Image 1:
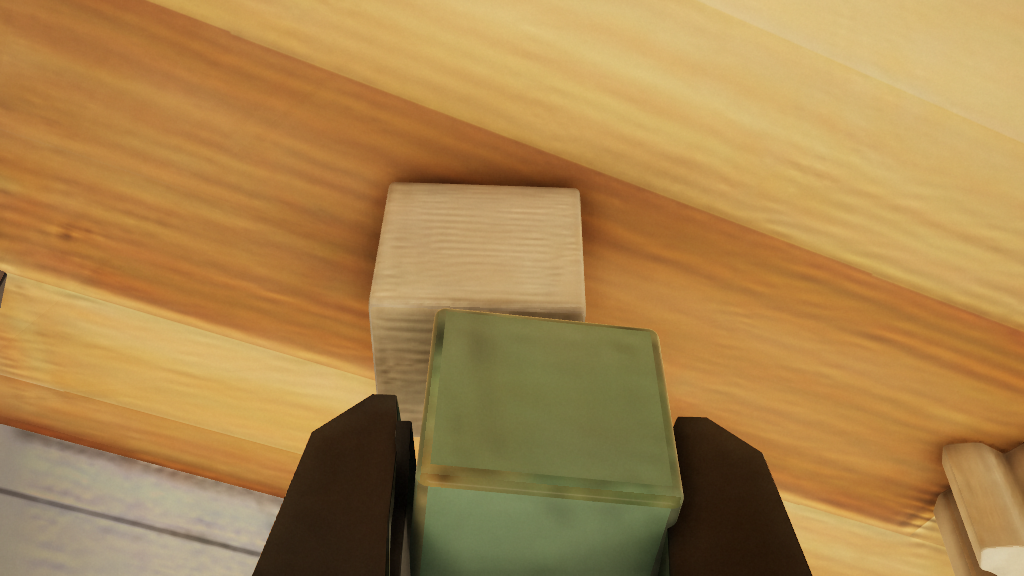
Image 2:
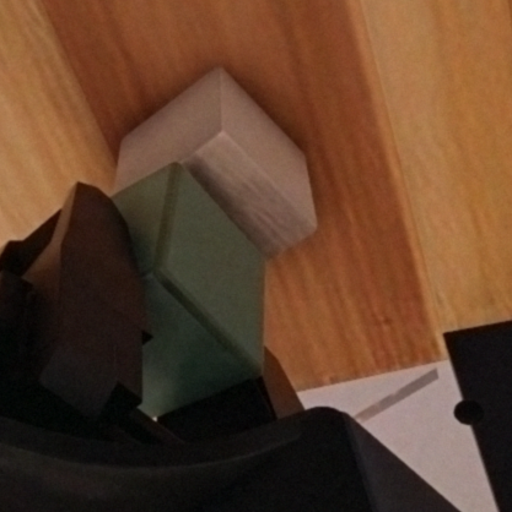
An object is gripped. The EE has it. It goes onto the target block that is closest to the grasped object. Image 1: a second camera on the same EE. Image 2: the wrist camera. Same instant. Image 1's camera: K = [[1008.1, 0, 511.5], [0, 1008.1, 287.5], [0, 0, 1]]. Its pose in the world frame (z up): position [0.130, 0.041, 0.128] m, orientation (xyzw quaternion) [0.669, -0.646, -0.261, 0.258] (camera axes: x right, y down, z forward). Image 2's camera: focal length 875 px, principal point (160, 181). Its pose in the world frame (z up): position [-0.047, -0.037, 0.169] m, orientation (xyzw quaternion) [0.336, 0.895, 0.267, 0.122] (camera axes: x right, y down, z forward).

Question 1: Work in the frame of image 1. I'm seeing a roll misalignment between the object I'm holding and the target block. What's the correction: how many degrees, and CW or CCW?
5° CCW
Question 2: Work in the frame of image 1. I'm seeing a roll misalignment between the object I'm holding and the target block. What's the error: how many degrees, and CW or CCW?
5° CW
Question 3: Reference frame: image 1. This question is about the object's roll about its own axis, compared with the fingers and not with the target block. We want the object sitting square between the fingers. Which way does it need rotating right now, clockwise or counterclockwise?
It needs rotating counterclockwise, by 5°.
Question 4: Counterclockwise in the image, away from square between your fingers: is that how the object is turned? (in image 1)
No
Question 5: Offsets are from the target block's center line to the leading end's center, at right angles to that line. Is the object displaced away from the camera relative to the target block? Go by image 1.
No
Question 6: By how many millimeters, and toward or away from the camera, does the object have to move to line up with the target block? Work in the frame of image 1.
6.5 mm away from the camera.
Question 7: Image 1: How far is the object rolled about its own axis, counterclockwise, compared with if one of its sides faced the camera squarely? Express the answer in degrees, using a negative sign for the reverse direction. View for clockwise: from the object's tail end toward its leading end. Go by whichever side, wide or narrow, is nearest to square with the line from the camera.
-7
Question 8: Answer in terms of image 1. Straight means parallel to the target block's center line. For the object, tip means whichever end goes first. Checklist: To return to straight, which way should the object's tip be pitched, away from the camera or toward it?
The tip should be pitched 6° toward the camera.
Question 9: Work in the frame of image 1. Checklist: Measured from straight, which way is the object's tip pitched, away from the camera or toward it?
The tip is pitched 6° away from the camera.
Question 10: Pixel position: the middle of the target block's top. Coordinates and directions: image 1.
(476, 380)
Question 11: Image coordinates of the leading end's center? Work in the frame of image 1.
(533, 398)
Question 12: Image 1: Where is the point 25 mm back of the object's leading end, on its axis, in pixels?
(533, 546)
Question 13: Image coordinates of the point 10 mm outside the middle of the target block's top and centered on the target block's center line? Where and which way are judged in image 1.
(473, 434)
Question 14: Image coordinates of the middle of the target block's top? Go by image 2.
(214, 222)
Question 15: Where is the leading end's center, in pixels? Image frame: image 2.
(160, 241)
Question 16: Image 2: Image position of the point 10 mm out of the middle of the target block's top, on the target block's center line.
(214, 254)
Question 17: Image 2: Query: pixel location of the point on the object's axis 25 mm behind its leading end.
(144, 341)
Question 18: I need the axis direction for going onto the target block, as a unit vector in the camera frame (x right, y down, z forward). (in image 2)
[0.04, -0.56, 0.83]
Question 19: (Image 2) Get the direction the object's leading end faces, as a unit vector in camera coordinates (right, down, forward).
[0.11, -0.62, 0.78]
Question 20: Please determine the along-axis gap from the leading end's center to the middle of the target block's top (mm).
8.7 mm
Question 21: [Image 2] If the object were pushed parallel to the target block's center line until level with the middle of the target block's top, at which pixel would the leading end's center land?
(162, 214)
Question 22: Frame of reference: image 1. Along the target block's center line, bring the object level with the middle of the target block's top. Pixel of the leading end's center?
(533, 351)
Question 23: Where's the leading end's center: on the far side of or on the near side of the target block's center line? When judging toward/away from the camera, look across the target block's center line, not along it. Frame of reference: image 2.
Near side
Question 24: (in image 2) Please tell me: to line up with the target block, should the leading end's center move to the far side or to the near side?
Far side
